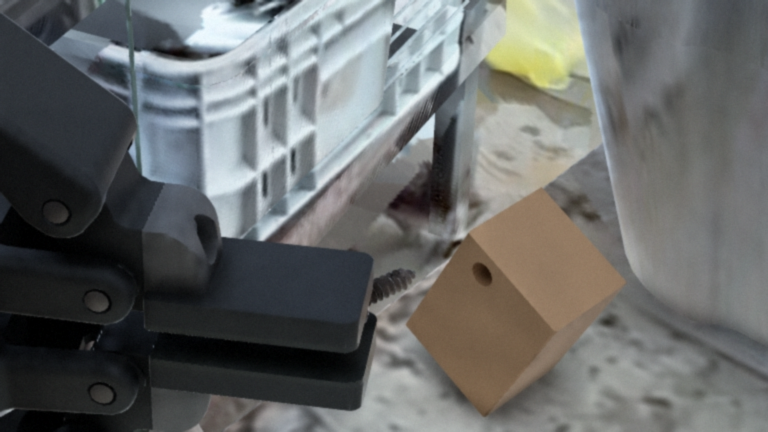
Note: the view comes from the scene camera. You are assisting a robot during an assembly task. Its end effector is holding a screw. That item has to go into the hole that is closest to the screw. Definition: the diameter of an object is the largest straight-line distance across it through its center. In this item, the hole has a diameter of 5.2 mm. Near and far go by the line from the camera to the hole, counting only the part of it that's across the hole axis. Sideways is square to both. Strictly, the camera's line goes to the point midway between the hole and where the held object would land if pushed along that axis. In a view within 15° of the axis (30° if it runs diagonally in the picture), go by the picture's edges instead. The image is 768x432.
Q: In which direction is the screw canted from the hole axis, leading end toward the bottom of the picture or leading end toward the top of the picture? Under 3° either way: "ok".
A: Down
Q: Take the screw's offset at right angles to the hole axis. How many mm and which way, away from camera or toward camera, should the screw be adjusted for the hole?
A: 7.0 mm away from the camera.
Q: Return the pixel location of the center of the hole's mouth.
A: (482, 274)
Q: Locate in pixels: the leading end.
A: (414, 273)
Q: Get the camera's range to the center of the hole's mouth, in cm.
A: 32.3 cm
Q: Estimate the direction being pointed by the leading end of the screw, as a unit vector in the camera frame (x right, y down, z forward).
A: [0.79, -0.33, 0.51]
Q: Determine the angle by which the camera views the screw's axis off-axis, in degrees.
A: 59.2
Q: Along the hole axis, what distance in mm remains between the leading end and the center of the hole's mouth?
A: 18.8 mm
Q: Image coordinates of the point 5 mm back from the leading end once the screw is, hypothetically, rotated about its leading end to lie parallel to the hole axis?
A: (395, 285)
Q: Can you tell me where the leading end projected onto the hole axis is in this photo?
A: (415, 316)
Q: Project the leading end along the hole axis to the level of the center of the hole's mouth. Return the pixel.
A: (481, 232)
